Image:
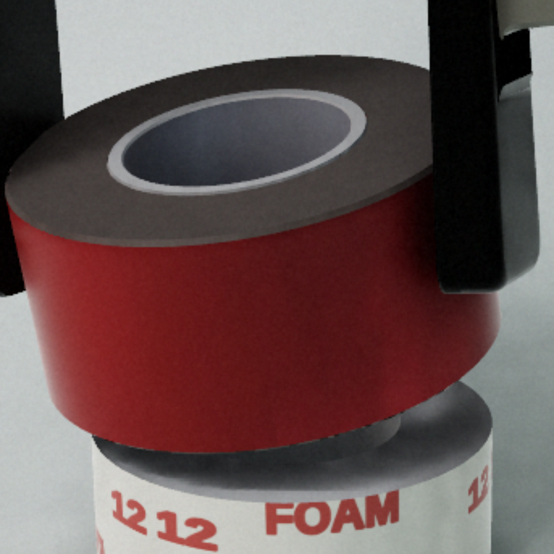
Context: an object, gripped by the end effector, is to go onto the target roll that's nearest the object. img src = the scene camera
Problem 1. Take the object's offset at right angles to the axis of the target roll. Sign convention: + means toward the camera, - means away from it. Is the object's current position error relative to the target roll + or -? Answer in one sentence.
The error is -.
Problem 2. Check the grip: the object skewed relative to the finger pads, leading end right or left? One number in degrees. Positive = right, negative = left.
0.6
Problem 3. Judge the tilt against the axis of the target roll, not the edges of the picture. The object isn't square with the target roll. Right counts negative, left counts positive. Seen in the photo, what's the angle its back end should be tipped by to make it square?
-8.1°
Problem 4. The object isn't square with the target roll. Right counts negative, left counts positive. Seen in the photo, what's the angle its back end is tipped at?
8.1°
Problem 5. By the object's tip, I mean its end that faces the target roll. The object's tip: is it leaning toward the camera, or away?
away
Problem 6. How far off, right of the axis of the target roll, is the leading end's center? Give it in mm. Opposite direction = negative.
-2.2
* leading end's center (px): [271, 344]
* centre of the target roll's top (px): [291, 420]
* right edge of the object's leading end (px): [501, 310]
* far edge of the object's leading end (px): [267, 252]
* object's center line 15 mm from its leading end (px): [250, 225]
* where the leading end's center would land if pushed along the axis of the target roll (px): [272, 404]
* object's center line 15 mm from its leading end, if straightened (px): [268, 220]
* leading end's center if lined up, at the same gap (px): [290, 360]
